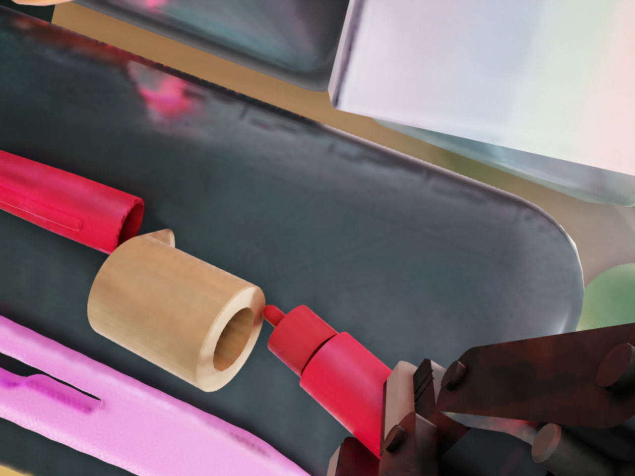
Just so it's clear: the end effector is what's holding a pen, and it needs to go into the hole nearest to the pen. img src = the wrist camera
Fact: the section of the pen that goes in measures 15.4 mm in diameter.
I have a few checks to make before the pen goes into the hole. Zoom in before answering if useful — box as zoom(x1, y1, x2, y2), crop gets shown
zoom(180, 196, 460, 476)
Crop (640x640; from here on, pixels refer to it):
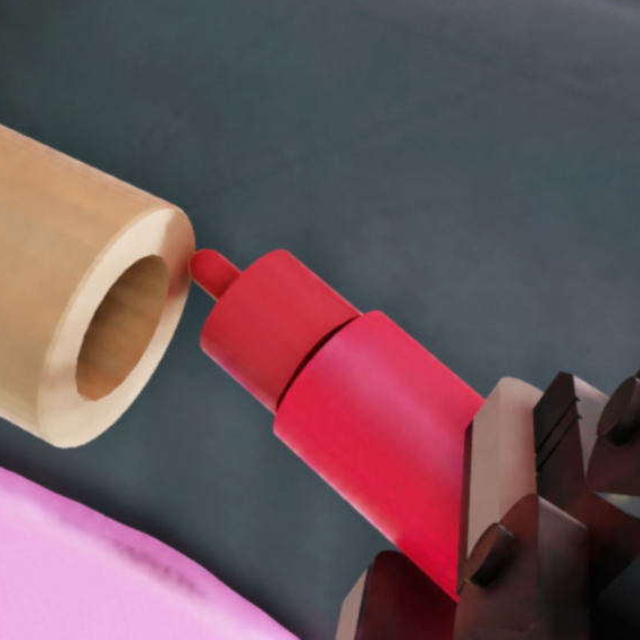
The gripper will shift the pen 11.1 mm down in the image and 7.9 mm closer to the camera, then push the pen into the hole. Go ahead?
No. Swing the pen's rear end 15 degrees up in the image, pivoting on its leading end. Then make that move, and push it straight in.
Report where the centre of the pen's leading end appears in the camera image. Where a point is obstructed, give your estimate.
[193, 255]
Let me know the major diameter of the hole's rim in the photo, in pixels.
161
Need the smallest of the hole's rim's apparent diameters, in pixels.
63
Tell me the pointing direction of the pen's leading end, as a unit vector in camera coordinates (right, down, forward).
[-0.72, -0.57, 0.39]
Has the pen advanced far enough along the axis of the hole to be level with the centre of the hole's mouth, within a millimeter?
Yes
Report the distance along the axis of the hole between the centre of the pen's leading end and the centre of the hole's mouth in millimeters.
0.6 mm
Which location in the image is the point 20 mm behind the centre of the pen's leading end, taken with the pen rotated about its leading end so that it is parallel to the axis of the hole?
[338, 324]
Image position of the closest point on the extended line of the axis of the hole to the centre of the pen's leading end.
[128, 330]
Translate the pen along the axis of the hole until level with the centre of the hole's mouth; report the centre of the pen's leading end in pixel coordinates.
[189, 253]
